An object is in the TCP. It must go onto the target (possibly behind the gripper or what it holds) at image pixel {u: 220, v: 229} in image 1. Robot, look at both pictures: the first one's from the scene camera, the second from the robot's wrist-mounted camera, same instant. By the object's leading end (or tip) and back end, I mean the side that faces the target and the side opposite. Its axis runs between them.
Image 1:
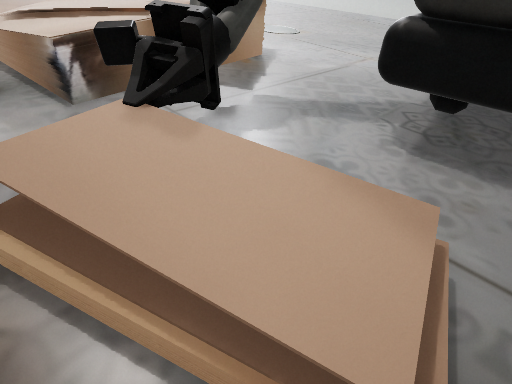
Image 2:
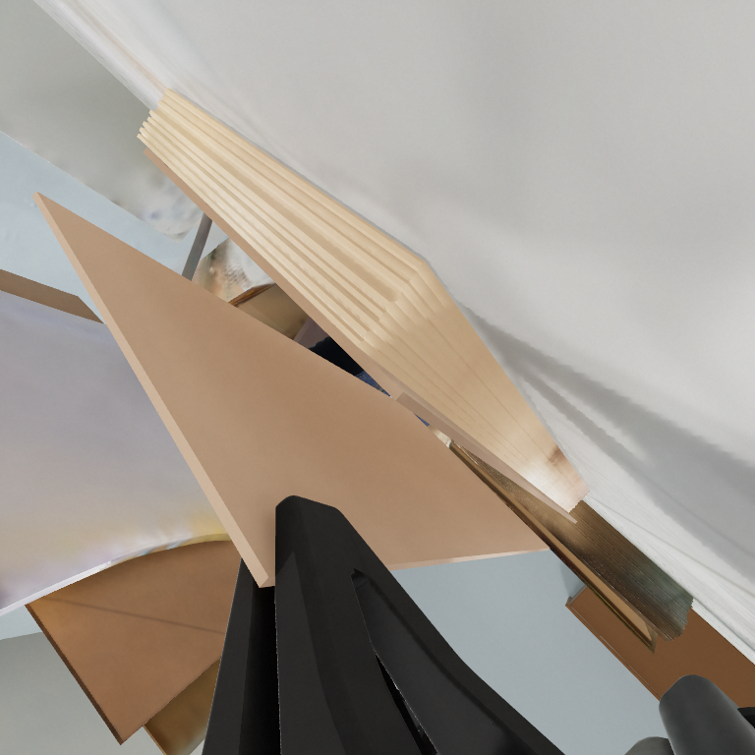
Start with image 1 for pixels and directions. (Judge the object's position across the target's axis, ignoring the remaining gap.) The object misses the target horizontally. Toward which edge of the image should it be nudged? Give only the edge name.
right

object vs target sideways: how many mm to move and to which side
11 mm, right

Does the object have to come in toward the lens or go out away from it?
in

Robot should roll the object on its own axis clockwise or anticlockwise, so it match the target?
anticlockwise
